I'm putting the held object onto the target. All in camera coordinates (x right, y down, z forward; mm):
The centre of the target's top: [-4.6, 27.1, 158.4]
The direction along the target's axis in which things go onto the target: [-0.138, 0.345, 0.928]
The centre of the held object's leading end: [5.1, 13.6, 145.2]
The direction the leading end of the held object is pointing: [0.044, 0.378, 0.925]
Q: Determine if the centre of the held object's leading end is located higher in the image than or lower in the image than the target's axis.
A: higher
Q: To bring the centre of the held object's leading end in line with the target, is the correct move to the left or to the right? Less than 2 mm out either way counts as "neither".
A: left
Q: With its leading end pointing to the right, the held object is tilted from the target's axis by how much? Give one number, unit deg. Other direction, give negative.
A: 10
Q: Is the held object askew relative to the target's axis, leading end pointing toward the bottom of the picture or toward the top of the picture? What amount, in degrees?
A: 2 degrees down
